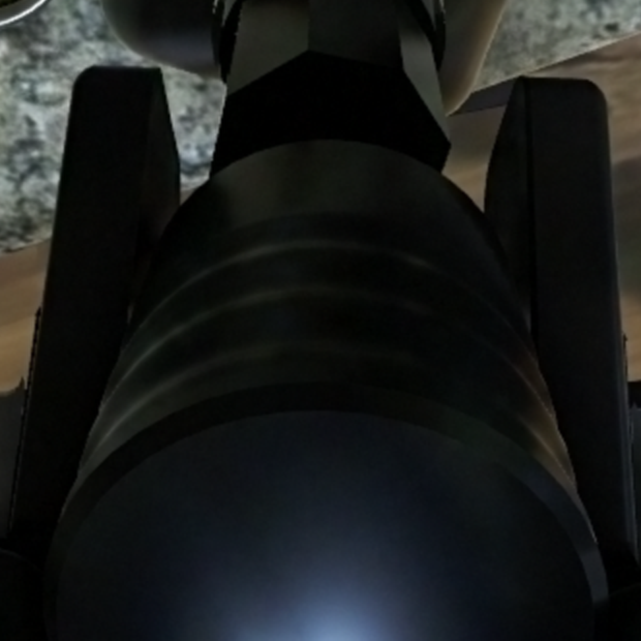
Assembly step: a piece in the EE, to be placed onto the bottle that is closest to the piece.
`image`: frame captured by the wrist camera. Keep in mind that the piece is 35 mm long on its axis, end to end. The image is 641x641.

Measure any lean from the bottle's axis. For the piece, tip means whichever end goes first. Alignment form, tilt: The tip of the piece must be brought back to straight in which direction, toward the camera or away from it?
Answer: The tip must be brought back 8° toward the camera.

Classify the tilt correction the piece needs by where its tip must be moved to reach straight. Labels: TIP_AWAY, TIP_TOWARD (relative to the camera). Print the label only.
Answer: TIP_TOWARD

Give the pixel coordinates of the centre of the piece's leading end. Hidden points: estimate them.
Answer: x=328, y=312

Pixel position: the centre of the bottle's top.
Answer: x=329, y=161

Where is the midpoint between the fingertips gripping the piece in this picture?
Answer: x=335, y=124

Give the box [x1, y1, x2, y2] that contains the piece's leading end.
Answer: [146, 140, 514, 464]

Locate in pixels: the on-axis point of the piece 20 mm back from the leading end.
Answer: x=326, y=460

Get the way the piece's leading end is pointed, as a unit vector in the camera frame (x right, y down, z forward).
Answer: [0.04, -0.37, 0.93]

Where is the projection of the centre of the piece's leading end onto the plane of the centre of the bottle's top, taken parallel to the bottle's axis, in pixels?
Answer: x=328, y=160

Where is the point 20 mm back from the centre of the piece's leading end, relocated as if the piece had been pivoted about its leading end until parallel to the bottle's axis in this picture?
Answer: x=329, y=492
